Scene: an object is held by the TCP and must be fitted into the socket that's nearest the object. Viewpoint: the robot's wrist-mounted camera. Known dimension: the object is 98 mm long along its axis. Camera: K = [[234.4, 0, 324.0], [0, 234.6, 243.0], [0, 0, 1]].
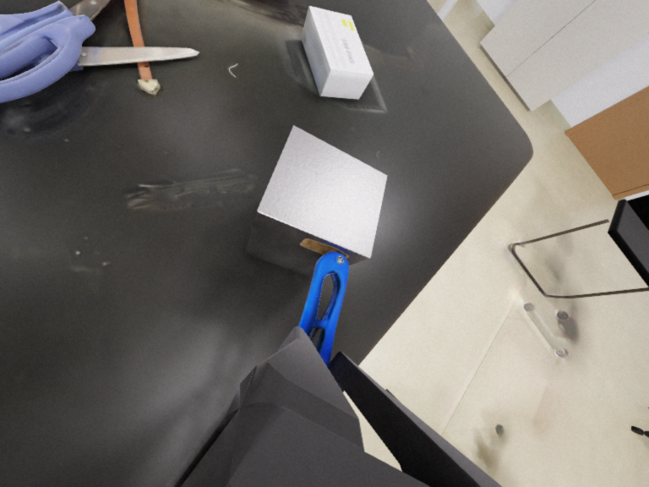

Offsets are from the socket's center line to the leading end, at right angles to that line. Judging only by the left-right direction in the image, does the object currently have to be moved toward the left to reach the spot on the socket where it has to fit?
Yes
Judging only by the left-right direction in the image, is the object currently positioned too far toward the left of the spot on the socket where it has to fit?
No
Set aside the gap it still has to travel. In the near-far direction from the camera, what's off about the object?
It's too near the camera.
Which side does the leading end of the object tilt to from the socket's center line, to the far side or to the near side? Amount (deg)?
near side, 1°
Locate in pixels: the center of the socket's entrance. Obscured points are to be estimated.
(325,249)
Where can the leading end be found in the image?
(336,253)
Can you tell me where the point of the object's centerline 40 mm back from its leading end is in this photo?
(316,328)
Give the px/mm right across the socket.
1.8
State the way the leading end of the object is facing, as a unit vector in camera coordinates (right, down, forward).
[0.26, -0.91, 0.34]
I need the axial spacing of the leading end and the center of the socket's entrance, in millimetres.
1.3 mm
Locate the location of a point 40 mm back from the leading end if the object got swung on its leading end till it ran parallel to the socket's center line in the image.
(316,328)
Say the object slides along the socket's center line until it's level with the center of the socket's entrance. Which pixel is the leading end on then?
(337,251)
